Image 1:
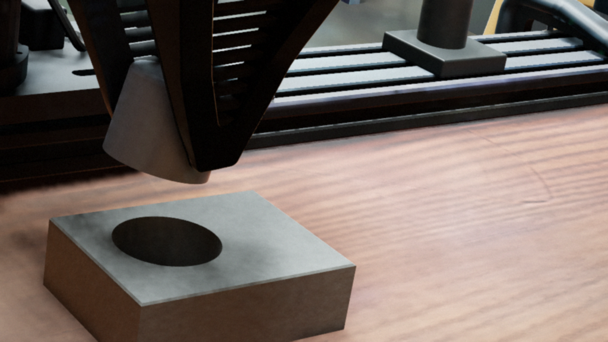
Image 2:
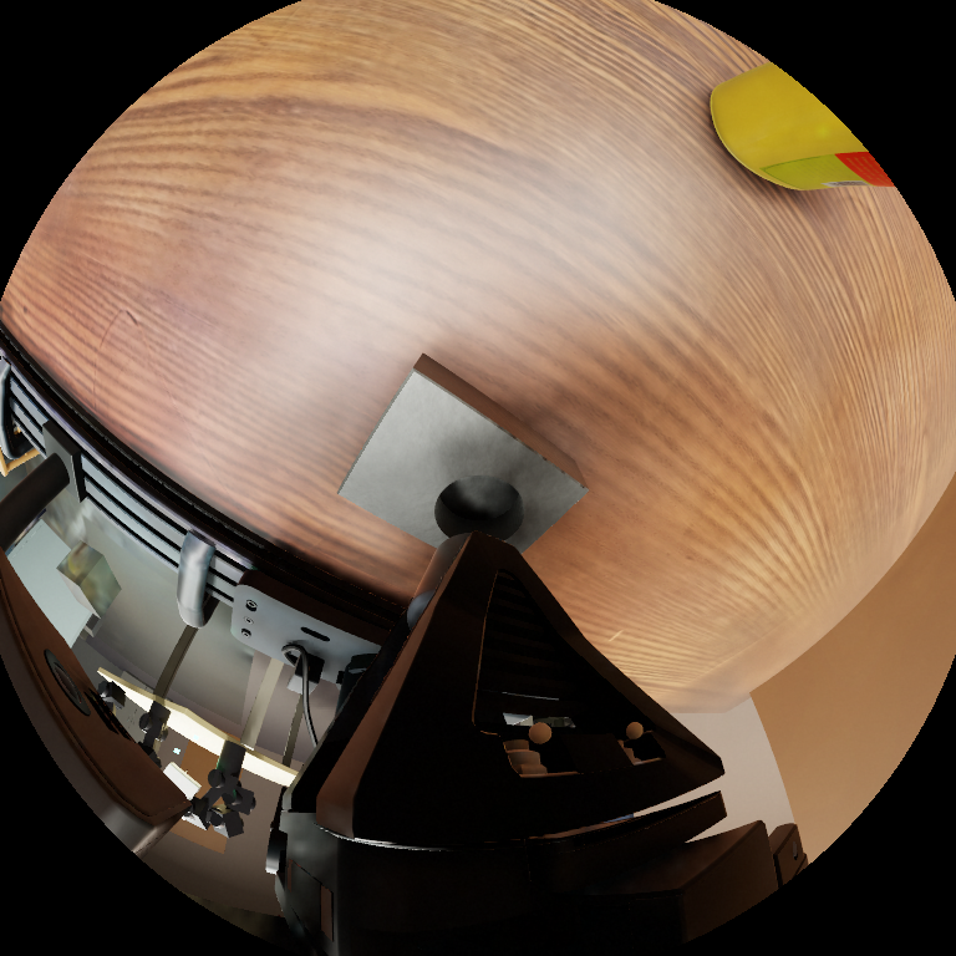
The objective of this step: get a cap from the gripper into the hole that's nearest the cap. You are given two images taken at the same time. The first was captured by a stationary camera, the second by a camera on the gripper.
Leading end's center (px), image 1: (155, 162)
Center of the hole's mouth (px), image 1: (167, 240)
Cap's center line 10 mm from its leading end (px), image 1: (166, 130)
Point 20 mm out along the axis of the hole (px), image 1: (175, 178)
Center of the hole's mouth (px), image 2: (479, 513)
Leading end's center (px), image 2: (479, 574)
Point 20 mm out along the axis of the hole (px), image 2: (480, 552)
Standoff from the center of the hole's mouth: 23.2 mm
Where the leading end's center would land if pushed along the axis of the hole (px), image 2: (478, 528)
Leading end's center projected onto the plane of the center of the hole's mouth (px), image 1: (146, 234)
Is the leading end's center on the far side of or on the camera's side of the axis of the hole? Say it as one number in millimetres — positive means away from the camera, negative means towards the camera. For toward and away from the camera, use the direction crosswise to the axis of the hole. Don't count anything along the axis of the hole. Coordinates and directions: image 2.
+6.8
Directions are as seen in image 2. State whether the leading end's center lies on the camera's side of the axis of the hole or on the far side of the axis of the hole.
Far side
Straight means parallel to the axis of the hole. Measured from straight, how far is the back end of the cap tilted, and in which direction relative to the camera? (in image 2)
8°, toward the camera
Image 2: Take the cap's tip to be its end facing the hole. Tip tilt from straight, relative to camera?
8° away from the camera.
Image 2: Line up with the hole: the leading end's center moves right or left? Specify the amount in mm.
0.5 mm right
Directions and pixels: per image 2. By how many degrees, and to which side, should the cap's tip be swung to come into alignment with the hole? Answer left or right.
12 degrees, left
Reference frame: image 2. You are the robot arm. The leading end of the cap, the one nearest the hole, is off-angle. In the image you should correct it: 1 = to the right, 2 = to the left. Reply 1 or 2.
2
